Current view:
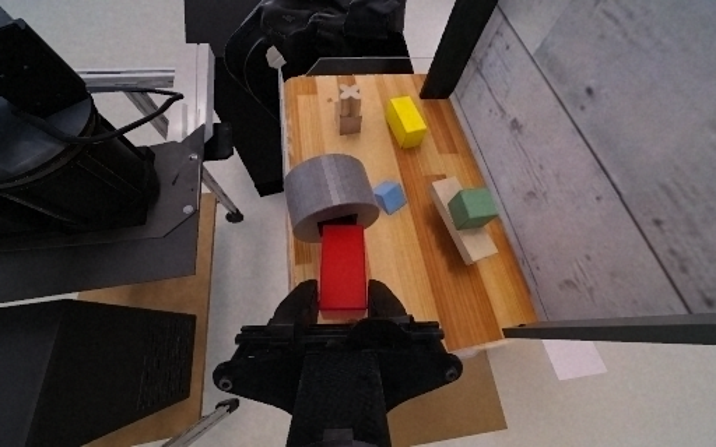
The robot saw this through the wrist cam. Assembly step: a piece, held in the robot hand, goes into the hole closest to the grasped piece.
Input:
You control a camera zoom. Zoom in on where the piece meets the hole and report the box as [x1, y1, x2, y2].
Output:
[270, 190, 420, 340]
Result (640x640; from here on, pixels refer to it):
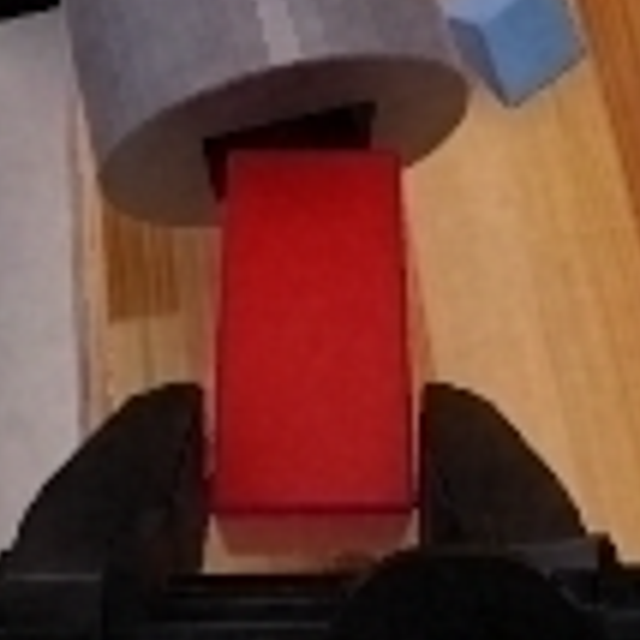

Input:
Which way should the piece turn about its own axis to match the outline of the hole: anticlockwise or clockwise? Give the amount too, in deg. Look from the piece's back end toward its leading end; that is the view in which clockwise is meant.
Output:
0°

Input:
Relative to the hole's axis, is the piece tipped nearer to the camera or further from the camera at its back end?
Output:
nearer

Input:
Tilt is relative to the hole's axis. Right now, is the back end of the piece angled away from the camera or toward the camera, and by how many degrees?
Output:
Toward the camera, 10 degrees

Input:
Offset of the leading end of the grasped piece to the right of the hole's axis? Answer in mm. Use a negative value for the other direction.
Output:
2.3

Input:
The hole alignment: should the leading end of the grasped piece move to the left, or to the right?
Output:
left

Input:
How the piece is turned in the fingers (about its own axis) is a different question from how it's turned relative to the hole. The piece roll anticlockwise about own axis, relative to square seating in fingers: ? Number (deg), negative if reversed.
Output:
0

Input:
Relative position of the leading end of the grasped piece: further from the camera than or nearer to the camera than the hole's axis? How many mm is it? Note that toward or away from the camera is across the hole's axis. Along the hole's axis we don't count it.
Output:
Can't tell exactly from this view: probably between 2.0 mm further and 14.0 mm further. I'd look again from closer, or from another side.

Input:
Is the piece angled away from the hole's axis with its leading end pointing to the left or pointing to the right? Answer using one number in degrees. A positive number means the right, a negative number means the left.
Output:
14

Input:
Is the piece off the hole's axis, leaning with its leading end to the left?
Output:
no
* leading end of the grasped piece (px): x=314, y=190
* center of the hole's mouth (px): x=291, y=153
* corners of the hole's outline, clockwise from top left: x=200, y=139, x=376, y=98, x=367, y=164, x=214, y=201
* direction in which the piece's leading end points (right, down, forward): [-0.03, -0.85, 0.53]
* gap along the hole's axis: 6.9 mm
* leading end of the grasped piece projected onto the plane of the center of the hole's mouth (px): x=305, y=156
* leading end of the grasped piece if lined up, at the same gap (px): x=300, y=187
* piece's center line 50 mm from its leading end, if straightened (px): x=392, y=466
